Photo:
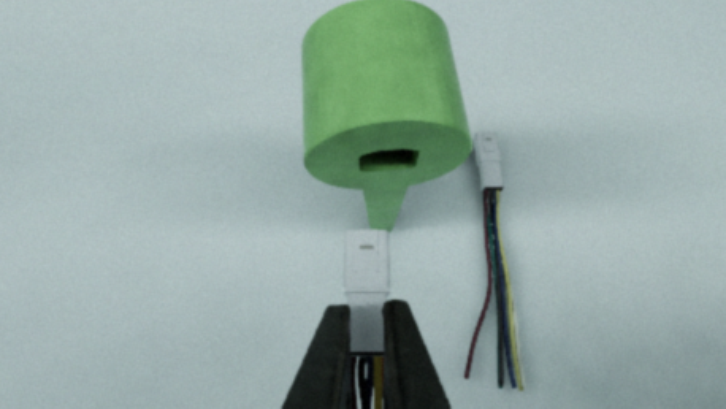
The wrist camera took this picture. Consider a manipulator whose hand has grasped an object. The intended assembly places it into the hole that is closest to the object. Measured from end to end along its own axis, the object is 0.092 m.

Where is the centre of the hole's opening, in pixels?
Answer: (388, 160)
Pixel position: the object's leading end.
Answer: (367, 233)
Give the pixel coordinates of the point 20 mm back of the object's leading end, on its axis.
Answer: (363, 321)
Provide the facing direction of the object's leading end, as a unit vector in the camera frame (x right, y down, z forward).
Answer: [0.04, -0.88, 0.48]
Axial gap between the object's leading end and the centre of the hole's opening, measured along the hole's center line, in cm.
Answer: 2.0 cm
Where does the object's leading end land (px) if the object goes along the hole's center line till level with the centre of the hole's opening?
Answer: (360, 158)
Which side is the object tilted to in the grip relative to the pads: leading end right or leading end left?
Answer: Right
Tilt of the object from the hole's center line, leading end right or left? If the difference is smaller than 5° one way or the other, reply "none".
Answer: Right
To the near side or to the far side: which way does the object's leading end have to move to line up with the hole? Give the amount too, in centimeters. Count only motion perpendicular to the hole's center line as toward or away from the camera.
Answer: 0.3 cm to the far side
